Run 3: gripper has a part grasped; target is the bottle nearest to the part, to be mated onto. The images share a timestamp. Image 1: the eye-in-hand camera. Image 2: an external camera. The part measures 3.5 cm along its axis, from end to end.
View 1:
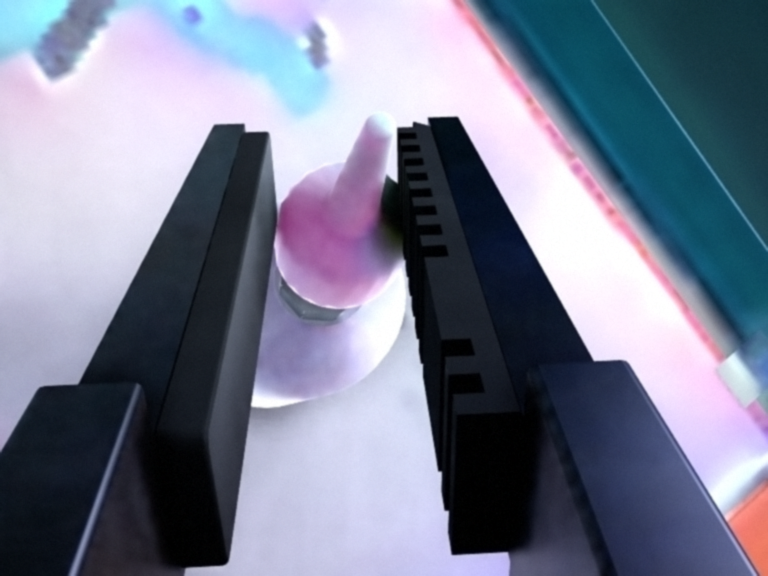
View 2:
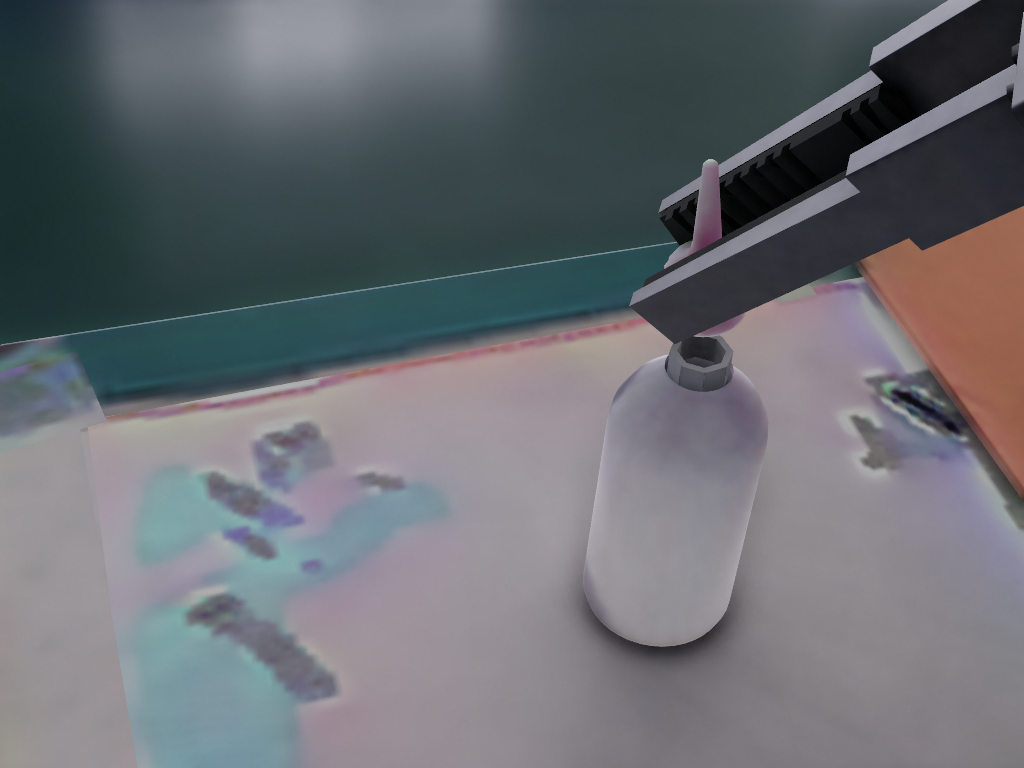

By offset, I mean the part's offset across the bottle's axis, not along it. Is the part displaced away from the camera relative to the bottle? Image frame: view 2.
Yes

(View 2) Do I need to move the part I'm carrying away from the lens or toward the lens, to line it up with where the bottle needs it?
I need to move it toward the lens.

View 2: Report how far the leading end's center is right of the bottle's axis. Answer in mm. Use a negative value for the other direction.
-0.8

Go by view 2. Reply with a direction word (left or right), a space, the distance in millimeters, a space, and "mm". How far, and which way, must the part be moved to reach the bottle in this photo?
right 0.8 mm

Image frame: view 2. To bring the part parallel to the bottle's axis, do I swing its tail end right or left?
right

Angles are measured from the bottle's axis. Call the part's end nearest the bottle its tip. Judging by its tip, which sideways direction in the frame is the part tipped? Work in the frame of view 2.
Right
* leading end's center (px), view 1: x=337, y=249
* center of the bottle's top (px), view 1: x=324, y=272
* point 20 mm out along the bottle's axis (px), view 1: x=341, y=236
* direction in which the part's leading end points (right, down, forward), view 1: [-0.15, 0.28, 0.95]
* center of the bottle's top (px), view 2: x=701, y=351
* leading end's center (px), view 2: x=704, y=310
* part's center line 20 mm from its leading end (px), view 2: x=707, y=229
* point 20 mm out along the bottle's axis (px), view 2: x=714, y=274
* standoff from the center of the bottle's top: 10.1 mm
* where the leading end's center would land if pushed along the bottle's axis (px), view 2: x=698, y=347
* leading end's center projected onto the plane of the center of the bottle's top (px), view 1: x=328, y=266

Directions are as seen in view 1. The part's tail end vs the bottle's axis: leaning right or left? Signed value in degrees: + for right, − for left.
-1
